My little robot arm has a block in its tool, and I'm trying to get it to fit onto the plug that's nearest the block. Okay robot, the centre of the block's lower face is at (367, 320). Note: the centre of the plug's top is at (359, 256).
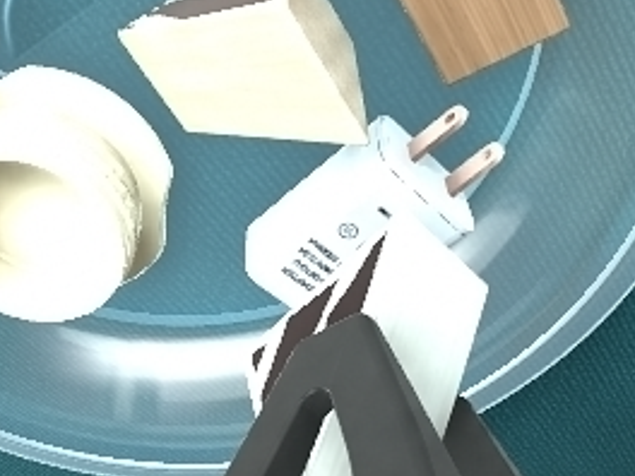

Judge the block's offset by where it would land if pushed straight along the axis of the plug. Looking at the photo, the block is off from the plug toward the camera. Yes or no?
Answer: Yes

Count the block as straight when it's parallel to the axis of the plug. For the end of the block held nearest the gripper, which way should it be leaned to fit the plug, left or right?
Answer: left

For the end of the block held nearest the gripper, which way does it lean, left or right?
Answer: right

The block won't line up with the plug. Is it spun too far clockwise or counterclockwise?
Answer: It's spun 3° too far clockwise.

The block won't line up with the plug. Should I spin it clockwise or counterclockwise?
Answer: Spin it 3° counterclockwise.

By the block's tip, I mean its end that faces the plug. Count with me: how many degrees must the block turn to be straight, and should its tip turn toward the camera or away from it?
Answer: 5 degrees, toward the camera.

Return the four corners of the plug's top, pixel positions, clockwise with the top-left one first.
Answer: (246, 279), (395, 159), (475, 232), (330, 338)

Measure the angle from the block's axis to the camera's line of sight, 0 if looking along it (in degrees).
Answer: 41°

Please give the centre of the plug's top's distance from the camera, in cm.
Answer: 16.5 cm

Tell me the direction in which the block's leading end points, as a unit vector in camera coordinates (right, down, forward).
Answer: [-0.29, -0.43, 0.86]

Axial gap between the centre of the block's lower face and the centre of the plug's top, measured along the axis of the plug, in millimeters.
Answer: 21.4 mm
